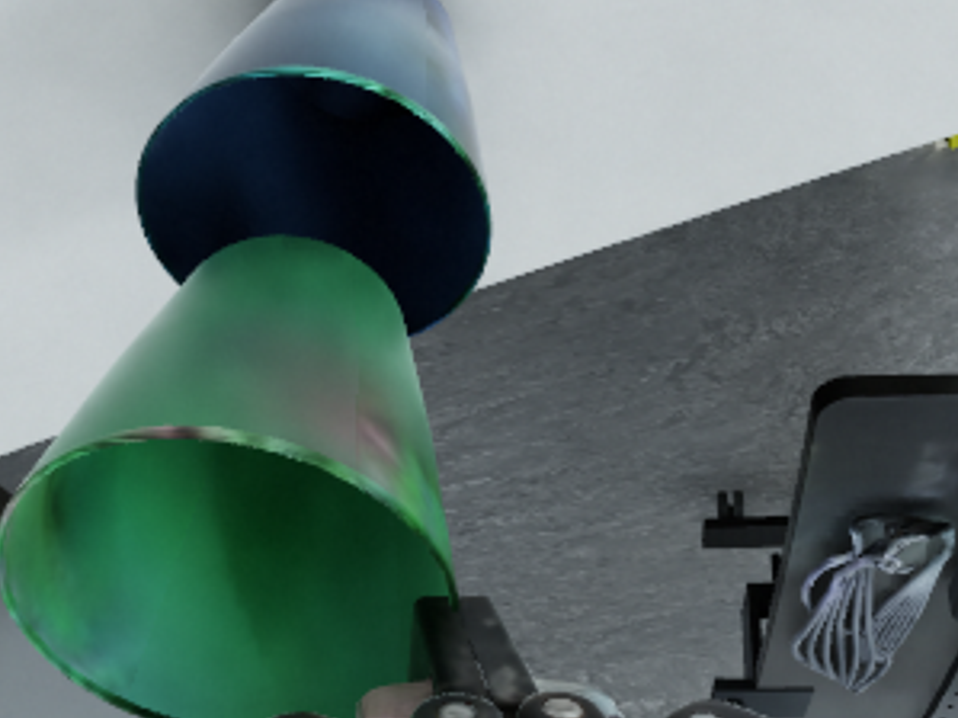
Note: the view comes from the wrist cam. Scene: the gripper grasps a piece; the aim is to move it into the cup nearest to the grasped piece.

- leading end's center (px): (289, 336)
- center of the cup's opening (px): (309, 225)
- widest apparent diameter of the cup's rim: 350 px
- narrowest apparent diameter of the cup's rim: 264 px
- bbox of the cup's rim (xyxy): [141, 75, 486, 346]
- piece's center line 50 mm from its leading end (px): (253, 491)
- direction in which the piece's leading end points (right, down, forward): [0.16, -0.65, 0.74]
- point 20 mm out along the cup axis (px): (292, 286)
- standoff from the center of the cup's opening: 15.0 mm
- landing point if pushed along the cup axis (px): (301, 290)
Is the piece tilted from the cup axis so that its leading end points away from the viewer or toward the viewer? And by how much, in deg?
away, 11°
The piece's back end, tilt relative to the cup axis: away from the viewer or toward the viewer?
toward
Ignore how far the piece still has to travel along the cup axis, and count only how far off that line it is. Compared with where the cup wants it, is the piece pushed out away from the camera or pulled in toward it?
Pushed out
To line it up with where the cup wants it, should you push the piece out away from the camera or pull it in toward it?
Pull in
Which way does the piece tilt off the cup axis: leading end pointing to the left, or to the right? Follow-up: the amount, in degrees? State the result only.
left, 1°
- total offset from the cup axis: 20.3 mm
